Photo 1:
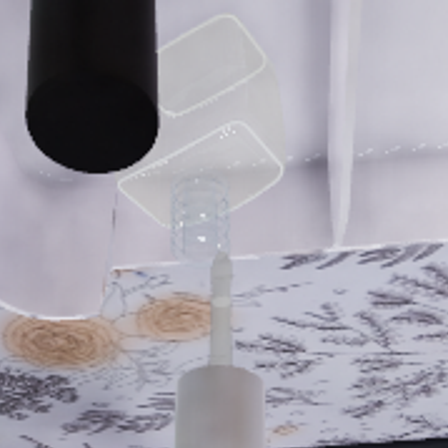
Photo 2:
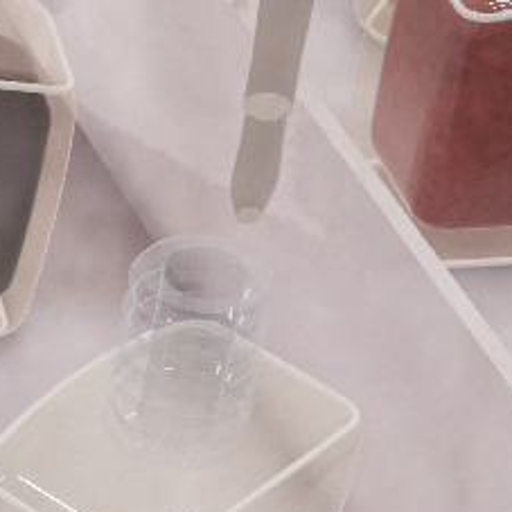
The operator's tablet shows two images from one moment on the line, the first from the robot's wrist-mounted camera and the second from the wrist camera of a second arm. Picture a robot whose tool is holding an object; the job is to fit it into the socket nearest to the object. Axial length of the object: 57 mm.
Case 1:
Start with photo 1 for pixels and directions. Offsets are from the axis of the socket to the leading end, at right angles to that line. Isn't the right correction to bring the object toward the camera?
No
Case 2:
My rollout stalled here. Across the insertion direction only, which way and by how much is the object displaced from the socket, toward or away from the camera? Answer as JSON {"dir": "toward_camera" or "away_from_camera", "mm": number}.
{"dir": "toward_camera", "mm": 3}
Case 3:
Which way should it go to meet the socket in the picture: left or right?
Left
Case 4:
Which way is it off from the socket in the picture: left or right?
Right
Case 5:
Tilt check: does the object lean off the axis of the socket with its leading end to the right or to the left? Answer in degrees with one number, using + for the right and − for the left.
1.6
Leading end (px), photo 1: x=221, y=255
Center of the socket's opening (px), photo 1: x=200, y=252
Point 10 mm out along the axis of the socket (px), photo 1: x=201, y=298
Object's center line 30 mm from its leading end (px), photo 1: x=220, y=401
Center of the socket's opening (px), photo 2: x=205, y=273
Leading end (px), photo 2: x=248, y=215
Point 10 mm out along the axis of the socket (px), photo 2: x=227, y=166
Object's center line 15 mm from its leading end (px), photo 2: x=277, y=50
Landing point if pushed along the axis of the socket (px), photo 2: x=242, y=244
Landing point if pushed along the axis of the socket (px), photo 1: x=221, y=242
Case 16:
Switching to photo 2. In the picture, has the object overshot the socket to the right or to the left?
It has overshot to the right.
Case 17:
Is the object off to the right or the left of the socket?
It's off to the right.
